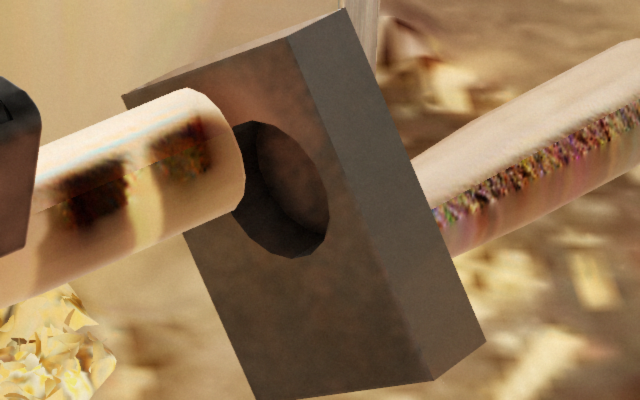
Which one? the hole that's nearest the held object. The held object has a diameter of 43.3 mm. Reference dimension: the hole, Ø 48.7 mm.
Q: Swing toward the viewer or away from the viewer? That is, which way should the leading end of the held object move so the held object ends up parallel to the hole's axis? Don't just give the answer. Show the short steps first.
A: If it were straight, the held object would be seen about 51° from end-on
It's seen about 63° from end-on
Its back end leans 63 - 51 = 12° away from the viewer, so its leading end points toward the viewer
So: away
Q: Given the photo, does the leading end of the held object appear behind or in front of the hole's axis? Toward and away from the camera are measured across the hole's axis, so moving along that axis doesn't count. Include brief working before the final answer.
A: Leading end at [208, 148], hole at [272, 190]
Gap along the axis ≈ 7.0 mm
Pushed straight in, it lands at [222, 140]
Its miss has a component of 19.0 px away from the viewer
Scale that way ≈ 1.94 px/mm
Offset = 19.0 / 1.94 = 9.8 mm
So: behind
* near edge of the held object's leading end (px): [234, 131]
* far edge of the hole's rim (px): [230, 212]
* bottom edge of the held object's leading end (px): [236, 208]
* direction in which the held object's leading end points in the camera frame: [0.79, -0.37, 0.49]
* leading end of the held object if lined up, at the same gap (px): [258, 198]
